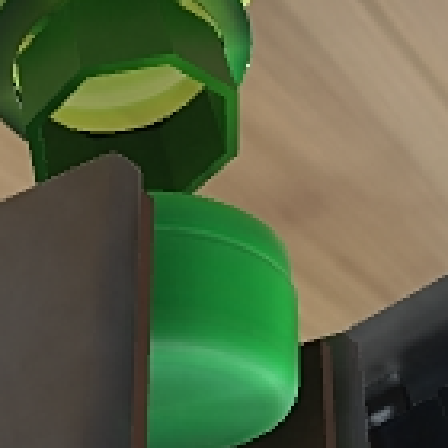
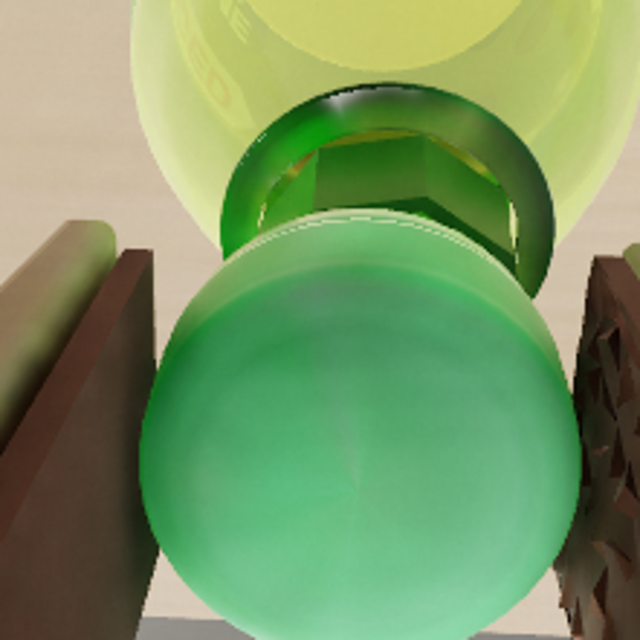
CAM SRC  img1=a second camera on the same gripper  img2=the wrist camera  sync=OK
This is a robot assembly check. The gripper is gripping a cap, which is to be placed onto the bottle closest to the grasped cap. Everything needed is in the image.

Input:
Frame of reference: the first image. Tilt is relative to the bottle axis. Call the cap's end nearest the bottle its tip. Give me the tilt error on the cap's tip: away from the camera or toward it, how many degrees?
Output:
Toward the camera, 6.9°
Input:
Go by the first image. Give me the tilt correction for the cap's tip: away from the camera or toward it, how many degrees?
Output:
Away from the camera, 6.9°
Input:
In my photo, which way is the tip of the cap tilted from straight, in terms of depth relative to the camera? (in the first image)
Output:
Toward the camera
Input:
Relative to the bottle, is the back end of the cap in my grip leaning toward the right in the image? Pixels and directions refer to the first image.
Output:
No
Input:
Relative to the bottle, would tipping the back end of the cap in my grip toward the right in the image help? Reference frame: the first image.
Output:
Yes
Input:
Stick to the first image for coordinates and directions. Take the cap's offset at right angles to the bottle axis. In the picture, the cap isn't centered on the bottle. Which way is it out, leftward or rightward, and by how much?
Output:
Leftward, 1.7 mm
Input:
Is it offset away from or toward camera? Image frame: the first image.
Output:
Away
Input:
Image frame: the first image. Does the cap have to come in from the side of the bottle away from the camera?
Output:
Yes
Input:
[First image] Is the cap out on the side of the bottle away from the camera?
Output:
Yes
